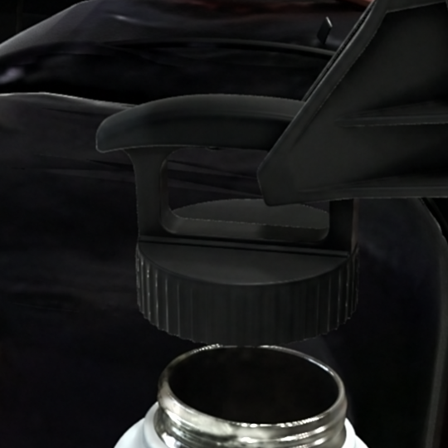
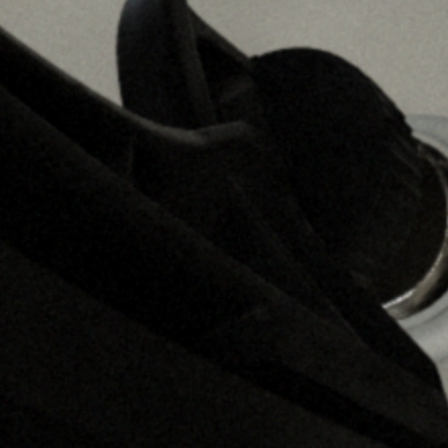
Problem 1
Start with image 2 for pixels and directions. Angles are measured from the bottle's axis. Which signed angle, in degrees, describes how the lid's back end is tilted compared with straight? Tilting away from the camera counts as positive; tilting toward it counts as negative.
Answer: +3°

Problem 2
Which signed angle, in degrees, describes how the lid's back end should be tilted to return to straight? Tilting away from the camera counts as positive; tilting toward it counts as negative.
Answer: -3°

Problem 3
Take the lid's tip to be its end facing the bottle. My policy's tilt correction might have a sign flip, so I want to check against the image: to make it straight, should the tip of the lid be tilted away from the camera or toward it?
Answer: The tip should be tilted away from the camera.

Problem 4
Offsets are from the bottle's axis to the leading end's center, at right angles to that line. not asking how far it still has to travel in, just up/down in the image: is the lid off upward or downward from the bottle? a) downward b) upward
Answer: b

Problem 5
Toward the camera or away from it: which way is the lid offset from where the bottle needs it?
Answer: Away

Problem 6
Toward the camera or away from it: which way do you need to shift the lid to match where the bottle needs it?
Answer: Toward

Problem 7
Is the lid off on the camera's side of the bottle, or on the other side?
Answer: the other side

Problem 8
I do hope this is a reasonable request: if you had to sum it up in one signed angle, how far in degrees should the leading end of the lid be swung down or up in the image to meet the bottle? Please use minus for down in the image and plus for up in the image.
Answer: +4°
